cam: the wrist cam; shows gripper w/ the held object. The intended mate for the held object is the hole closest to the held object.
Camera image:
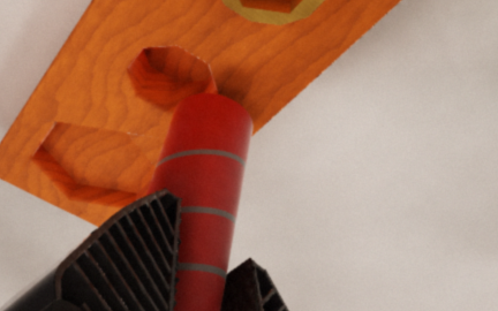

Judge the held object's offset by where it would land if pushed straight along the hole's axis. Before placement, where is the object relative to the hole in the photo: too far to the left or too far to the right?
It's too far to the right.
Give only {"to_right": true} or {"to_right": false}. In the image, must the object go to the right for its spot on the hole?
{"to_right": false}
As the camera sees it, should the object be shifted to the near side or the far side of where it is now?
the near side
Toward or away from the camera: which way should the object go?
Toward the camera
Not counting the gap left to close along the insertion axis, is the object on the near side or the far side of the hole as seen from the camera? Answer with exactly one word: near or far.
far
